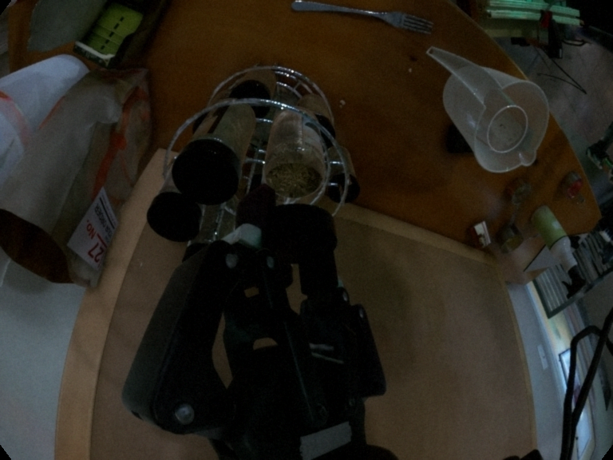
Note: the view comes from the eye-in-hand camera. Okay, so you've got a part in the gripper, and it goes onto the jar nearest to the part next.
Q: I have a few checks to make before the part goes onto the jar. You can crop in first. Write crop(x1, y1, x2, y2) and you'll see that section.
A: crop(210, 110, 380, 280)
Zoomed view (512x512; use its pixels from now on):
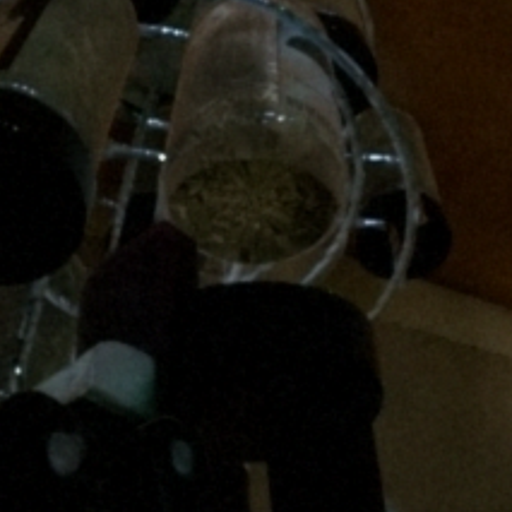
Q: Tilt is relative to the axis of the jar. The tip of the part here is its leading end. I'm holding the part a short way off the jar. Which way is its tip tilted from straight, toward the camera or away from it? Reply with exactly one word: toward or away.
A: toward
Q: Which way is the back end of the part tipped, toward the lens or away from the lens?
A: Away from the lens
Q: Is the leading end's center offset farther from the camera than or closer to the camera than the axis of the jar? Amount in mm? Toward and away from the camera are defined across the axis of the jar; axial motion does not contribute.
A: 0.1 mm closer
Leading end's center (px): (252, 353)
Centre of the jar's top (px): (253, 202)
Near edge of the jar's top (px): (255, 130)
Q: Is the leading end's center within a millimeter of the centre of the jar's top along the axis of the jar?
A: No
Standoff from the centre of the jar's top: 44.8 mm
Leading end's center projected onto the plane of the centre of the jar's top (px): (254, 202)
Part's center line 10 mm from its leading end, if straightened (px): (251, 396)
